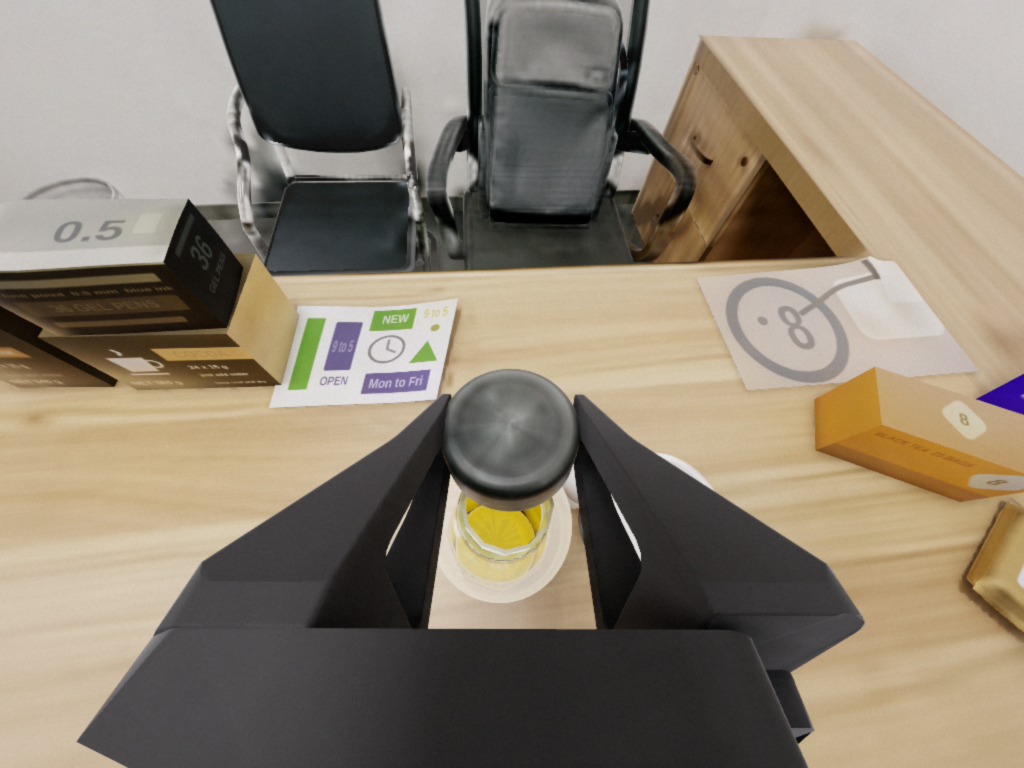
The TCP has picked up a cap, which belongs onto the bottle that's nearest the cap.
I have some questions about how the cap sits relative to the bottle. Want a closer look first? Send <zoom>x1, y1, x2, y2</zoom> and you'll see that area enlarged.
<zoom>340, 370, 570, 600</zoom>
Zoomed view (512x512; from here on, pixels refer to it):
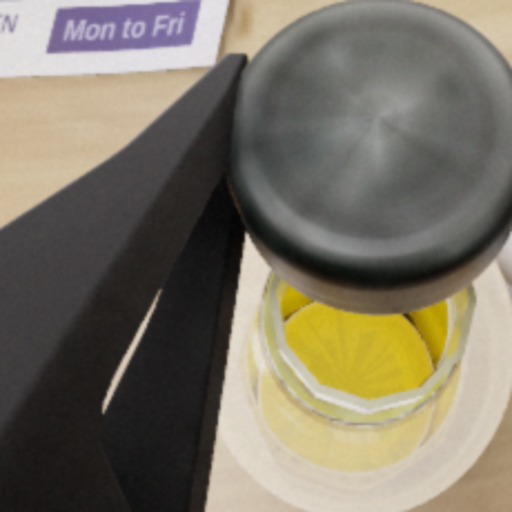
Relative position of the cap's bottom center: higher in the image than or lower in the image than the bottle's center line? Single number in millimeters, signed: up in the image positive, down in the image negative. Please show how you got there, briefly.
Bottom at (379, 170), bottle at (372, 294)
Gap along the axis ≈ 29.3 mm
Pushed straight on, it lands at (370, 221)
Its miss has a component of 73.1 px up in the image
Scale that way ≈ 5.76 px/mm
Offset = 73.1 / 5.76 = 12.7 mm
So: 12.7
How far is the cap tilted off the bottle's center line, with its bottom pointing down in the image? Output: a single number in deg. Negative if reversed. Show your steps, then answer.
Bottom at (379, 170)
10 mm back along its center line: (378, 142)
If it were straight, that would be at (383, 147)
The difference has a component of 4.5 px up in the image
At about 6.93 px/mm, that's 4.5 / 6.93 = 0.6 mm
Its top leans asin(0.6 / 10) = 3° that way, so its bottom points down in the image
So: 3
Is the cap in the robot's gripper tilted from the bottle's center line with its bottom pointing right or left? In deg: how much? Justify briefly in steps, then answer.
Bottom at (379, 170)
10 mm back along its center line: (378, 142)
If it were straight, that would be at (383, 147)
The difference has a component of 4.9 px left
At about 7.28 px/mm, that's 4.9 / 7.28 = 0.7 mm
Its top leans asin(0.7 / 10) = 4° that way, so its bottom points right
So: right, 4°
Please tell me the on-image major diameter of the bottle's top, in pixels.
214 px
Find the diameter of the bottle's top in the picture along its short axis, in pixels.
205 px
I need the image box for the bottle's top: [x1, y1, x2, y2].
[270, 195, 475, 407]
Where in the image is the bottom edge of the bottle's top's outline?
(372, 409)
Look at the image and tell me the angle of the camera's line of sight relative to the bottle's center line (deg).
10°
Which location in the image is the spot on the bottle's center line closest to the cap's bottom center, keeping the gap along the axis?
(383, 257)
